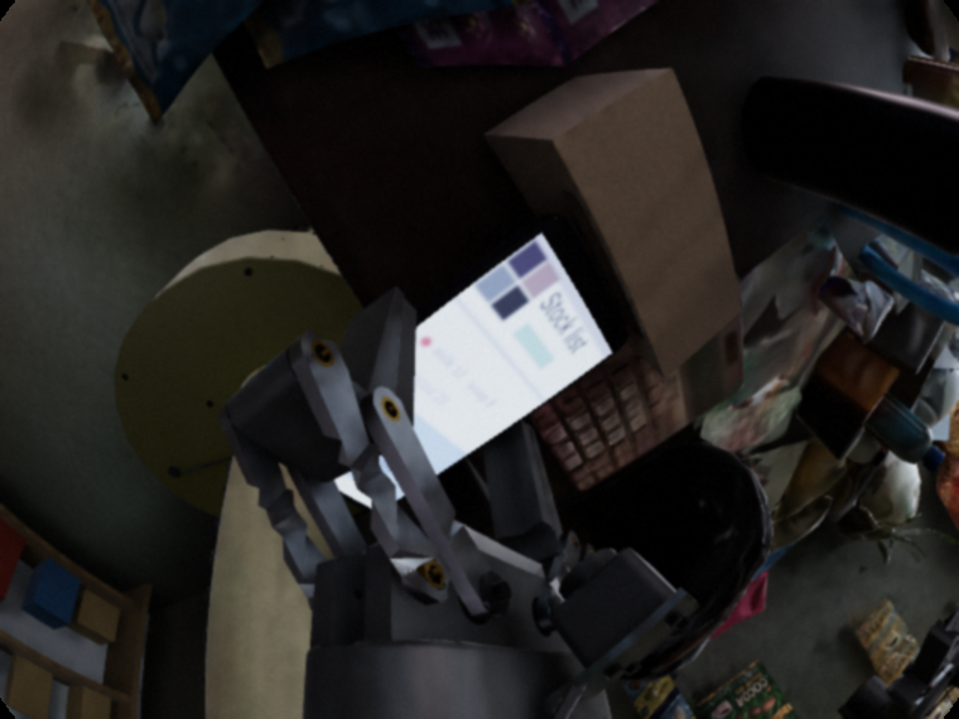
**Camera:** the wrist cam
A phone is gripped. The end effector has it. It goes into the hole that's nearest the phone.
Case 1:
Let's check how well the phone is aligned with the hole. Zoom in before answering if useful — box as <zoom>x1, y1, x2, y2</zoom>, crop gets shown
<zoom>350, 180, 780, 610</zoom>
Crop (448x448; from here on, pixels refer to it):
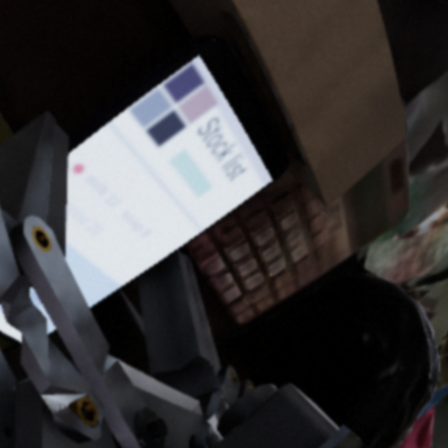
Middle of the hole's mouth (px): (269, 96)
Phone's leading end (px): (260, 102)
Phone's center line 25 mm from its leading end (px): (208, 140)
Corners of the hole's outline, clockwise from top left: (217, 8), (233, 14), (307, 168), (292, 156)
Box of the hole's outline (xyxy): [217, 8, 307, 168]
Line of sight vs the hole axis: 73.6°
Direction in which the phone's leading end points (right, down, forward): [0.80, -0.59, -0.16]
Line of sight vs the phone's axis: 78.3°
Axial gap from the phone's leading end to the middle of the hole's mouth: 2 mm
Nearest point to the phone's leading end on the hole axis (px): (265, 99)
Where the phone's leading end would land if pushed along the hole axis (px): (264, 98)
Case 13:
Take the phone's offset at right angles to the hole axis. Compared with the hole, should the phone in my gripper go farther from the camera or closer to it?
It should go closer to the camera.
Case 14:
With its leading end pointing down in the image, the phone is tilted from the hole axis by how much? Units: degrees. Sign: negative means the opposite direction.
1.5
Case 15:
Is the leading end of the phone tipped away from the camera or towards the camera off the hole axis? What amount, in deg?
3.1° towards
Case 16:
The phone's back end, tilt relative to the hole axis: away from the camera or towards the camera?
Away
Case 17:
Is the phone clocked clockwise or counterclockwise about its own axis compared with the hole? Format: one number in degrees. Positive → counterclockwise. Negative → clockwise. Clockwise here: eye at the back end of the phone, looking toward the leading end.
0.3
